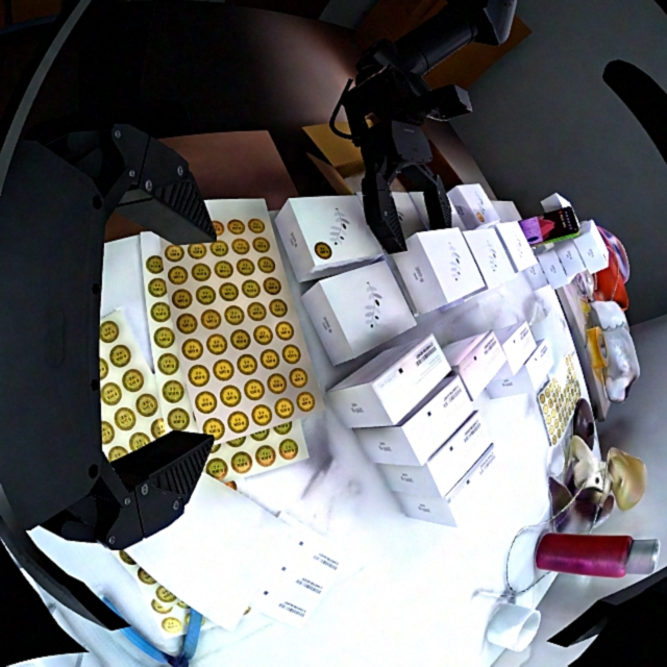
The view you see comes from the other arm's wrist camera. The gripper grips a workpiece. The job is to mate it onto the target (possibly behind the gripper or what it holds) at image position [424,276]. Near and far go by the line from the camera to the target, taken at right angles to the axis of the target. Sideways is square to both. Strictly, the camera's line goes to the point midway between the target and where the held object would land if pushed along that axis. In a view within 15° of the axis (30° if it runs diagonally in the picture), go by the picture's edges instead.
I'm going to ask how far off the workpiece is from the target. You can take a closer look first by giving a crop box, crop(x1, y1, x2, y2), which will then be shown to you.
crop(350, 220, 490, 360)
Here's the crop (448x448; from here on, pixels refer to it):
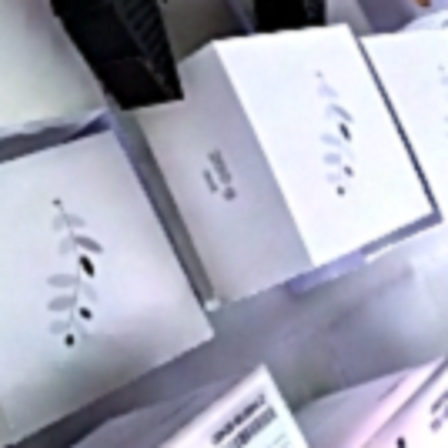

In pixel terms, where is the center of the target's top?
(238, 180)

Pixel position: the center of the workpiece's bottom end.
(248, 176)

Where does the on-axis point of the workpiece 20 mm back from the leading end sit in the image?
(284, 158)

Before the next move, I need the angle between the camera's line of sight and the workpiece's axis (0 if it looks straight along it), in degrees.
55.1

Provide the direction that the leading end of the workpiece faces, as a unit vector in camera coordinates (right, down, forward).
[-0.53, 0.25, 0.81]

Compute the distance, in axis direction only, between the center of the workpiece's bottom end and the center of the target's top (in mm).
4.6

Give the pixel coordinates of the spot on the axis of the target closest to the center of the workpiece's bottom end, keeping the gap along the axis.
(246, 176)

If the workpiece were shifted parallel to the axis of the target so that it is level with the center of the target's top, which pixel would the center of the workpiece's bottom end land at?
(240, 180)

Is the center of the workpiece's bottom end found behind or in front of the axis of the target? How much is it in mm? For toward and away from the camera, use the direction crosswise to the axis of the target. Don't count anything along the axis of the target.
Can't tell exactly from this view: somewhere between 4.0 mm in front and 6.0 mm behind. I'd look again from closer, or from another side.

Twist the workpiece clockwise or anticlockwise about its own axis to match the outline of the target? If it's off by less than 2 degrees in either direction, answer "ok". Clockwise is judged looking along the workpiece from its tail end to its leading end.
ok

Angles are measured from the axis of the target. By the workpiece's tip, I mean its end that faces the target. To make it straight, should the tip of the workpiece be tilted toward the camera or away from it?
The tip should be tilted 3.1° away from the camera.

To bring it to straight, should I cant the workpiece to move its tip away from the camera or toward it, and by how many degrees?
Tip away from the camera, 3.1°

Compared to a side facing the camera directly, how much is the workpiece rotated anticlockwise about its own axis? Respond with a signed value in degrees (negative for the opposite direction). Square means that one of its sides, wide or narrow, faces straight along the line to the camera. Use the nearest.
-5.4

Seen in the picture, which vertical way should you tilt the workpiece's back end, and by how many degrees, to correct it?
Up, 2.1°

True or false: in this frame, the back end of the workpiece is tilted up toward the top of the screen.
False
